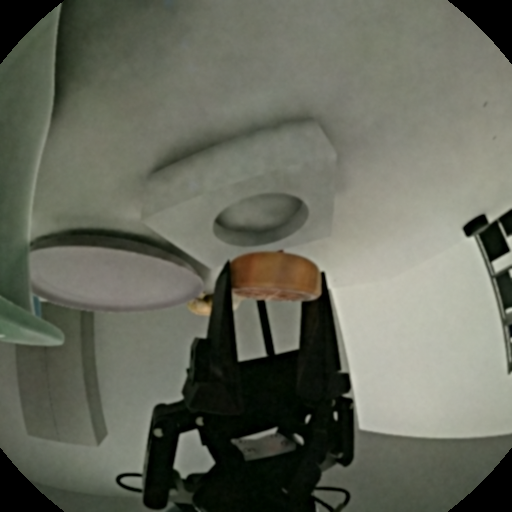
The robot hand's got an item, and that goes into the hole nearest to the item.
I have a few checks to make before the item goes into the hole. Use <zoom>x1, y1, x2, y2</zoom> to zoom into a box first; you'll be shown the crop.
<zoom>200, 120, 390, 310</zoom>
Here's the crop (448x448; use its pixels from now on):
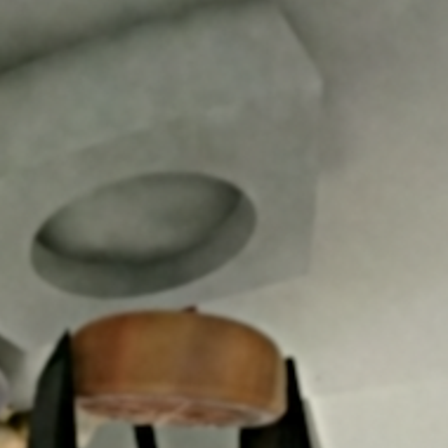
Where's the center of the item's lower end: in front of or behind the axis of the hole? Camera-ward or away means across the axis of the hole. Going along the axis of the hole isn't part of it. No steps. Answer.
behind
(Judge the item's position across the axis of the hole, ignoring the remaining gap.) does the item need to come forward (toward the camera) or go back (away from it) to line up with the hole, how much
forward, 8 mm
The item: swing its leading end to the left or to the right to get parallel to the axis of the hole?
left
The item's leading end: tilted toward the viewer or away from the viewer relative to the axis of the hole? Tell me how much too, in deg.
toward, 3°
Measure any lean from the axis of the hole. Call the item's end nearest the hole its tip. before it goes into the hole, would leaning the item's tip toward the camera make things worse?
yes
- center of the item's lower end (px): (175, 336)
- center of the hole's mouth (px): (145, 246)
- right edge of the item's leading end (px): (269, 339)
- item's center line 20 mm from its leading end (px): (170, 414)
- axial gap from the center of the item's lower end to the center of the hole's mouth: 23 mm
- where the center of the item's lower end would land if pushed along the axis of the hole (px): (157, 258)
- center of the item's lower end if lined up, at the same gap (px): (163, 327)
